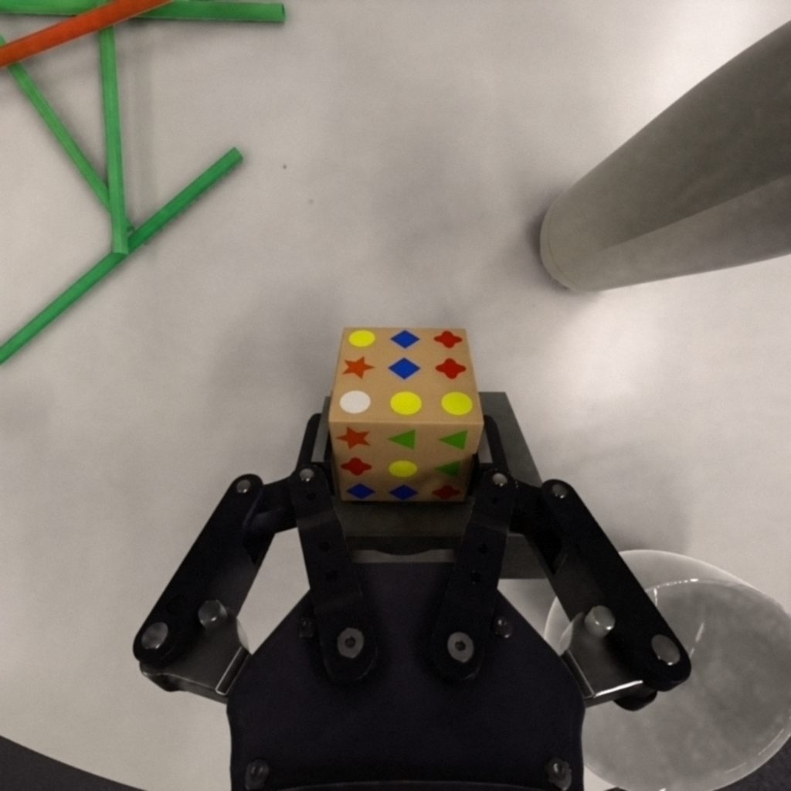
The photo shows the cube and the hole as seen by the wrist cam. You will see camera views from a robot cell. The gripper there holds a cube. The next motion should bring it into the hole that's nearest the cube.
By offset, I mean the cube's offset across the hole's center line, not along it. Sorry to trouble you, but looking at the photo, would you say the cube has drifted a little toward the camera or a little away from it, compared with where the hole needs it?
toward

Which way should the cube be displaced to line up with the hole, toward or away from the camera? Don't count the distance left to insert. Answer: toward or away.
away

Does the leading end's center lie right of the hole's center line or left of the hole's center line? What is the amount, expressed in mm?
3.0 mm left

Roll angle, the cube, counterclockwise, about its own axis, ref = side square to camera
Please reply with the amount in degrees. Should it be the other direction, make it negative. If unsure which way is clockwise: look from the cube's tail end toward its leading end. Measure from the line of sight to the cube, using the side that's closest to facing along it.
1

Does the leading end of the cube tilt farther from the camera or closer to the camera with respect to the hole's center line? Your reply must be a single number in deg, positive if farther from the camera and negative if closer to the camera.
11

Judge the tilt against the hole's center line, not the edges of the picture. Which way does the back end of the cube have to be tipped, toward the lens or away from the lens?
Away from the lens

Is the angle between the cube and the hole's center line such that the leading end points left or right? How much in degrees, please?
1 degree right

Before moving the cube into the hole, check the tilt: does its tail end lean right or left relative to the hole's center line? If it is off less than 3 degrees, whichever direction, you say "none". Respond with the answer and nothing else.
none

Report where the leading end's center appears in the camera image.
(402, 452)

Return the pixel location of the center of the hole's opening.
(408, 459)

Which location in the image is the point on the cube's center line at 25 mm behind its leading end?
(403, 418)

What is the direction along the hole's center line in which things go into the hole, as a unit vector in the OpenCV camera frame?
[-0.02, 0.81, 0.58]

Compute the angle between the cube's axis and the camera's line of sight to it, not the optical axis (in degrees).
36

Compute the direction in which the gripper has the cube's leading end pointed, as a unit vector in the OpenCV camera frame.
[0.00, 0.69, 0.72]

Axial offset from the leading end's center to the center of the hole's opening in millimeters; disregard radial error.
7.7 mm

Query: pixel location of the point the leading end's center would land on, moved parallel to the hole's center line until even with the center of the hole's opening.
(402, 463)

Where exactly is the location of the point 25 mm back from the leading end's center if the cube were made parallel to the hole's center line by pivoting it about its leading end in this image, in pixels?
(404, 411)

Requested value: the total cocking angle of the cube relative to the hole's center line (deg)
11
